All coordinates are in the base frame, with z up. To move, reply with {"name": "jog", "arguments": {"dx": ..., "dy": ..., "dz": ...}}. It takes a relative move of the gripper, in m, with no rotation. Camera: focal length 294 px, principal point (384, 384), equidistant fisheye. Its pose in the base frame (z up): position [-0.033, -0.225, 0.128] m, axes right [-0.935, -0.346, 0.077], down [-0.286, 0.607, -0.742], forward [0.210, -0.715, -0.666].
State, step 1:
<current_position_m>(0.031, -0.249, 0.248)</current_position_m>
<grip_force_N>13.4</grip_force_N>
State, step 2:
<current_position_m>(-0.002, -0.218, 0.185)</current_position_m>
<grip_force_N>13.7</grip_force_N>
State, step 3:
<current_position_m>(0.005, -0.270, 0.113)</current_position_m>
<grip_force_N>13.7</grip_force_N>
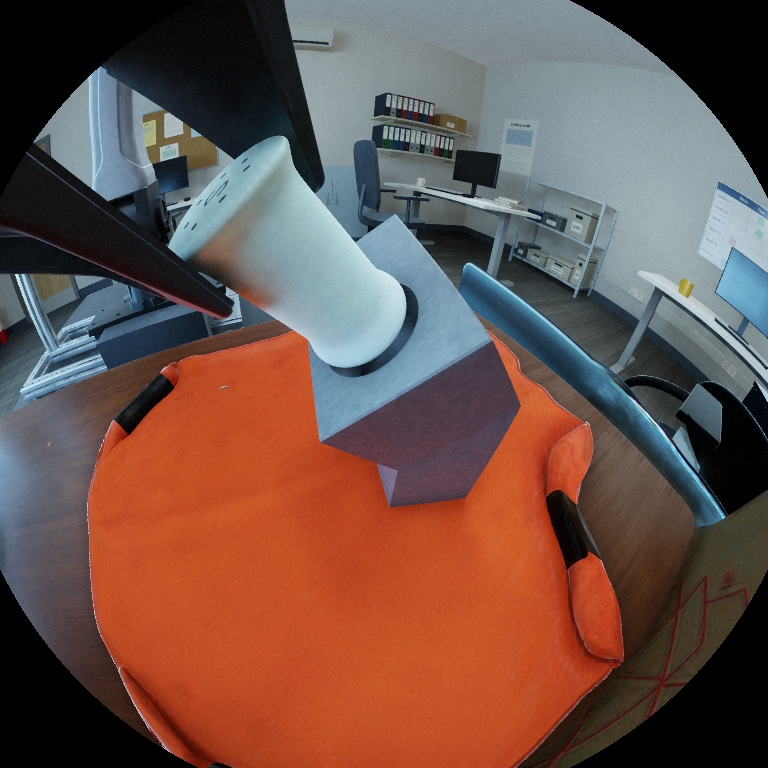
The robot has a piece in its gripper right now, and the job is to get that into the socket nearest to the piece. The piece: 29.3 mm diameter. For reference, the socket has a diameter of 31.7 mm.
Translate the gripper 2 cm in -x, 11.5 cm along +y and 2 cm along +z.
{"name": "jog", "arguments": {"dx": -0.020, "dy": 0.115, "dz": 0.020}}
